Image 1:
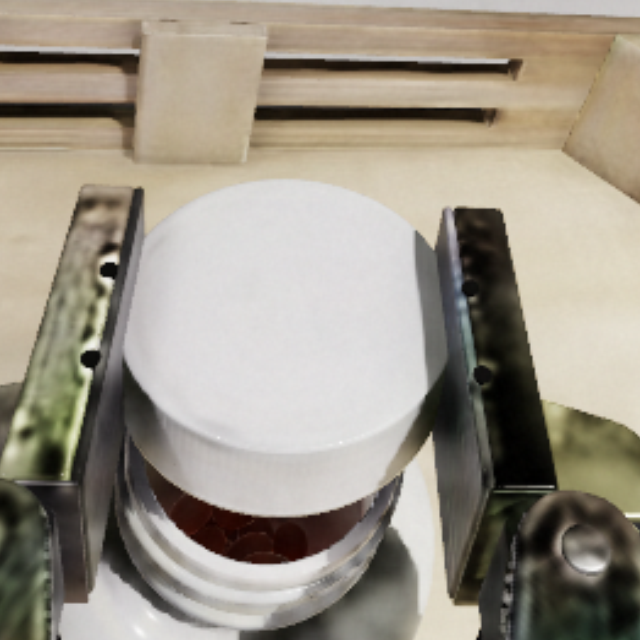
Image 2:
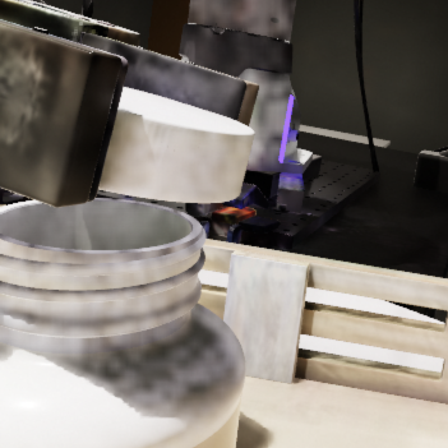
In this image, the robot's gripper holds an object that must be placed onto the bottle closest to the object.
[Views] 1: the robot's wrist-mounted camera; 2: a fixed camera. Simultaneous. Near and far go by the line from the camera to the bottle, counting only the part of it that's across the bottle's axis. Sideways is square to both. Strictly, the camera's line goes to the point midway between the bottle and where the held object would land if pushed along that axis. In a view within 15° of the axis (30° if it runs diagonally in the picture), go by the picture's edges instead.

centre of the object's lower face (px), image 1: (283, 359)
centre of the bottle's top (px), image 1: (267, 429)
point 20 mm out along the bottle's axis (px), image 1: (290, 344)
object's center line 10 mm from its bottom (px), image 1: (288, 304)
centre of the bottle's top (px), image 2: (100, 222)
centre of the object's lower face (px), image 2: (122, 166)
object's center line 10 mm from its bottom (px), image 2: (137, 110)
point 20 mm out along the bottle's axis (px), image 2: (110, 108)
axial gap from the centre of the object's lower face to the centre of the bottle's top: 10.6 mm
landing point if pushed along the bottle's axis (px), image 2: (117, 226)
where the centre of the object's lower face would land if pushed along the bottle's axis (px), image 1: (272, 403)
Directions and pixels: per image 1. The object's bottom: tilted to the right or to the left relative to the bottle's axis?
right
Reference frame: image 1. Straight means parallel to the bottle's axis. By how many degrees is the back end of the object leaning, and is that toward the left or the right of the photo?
6°, toward the left.
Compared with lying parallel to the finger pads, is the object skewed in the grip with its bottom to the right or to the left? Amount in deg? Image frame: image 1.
0°
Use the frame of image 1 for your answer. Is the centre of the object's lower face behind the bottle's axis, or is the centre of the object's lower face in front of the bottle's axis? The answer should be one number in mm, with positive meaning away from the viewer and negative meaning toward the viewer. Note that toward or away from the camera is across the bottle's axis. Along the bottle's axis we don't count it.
3.6
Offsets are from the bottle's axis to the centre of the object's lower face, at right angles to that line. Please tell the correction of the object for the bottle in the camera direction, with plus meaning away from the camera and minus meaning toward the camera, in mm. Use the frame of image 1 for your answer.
-3.6 mm
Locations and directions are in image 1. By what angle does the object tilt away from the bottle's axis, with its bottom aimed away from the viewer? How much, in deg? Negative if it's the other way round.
-6
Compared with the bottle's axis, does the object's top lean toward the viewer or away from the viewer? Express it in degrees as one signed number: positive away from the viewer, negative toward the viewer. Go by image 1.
6
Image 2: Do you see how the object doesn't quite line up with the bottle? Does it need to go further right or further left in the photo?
It needs to go further left.
